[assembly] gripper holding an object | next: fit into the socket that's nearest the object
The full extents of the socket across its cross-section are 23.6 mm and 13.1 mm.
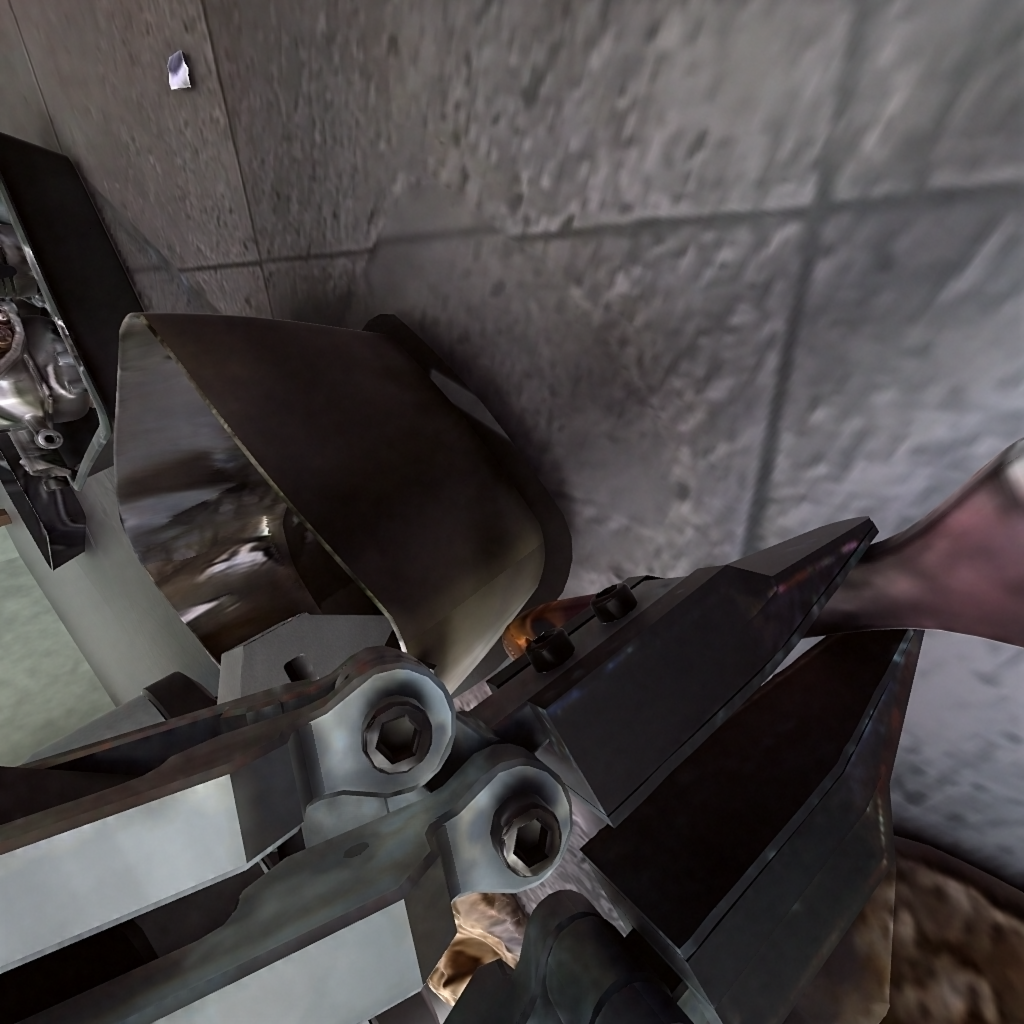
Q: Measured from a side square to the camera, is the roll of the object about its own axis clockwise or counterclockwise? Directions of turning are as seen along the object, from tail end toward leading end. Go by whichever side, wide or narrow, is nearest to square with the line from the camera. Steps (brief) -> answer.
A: Across its leading end, its midline runs from (505, 632) to (519, 655)
Square to the camera, that would run from (510, 630) to (514, 658)
So it's rolled about 26° counterclockwise
Answer: counterclockwise
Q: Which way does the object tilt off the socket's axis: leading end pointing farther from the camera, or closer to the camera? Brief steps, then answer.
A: If it were straight, the object would be seen about 41° from end-on
It's seen about 33° from end-on
Its tail end leans 41 - 33 = 8° closer to the camera, so its leading end points farther from the camera
Answer: farther
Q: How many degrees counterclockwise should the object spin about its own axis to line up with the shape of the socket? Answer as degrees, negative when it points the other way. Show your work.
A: Across its leading end, its midline runs from (505, 632) to (519, 655)
Matched to the socket, that would run from (505, 632) to (518, 656)
So it's rolled about 1° counterclockwise
Answer: -1
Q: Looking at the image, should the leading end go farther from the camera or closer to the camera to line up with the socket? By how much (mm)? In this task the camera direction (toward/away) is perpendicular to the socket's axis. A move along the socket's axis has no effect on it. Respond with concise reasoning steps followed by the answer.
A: Leading end at (512, 644), socket at (303, 677)
Gap along the axis ≈ 172.7 mm
Pushed straight in, it lands at (309, 676)
Its miss has a component of 5.9 px farther from the camera
Scale that way ≈ 1.91 px/mm
Offset = 5.9 / 1.91 = 3.1 mm
Answer: closer, 3.1 mm
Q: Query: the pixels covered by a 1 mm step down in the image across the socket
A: 1.9
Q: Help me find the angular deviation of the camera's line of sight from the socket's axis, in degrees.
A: 18°
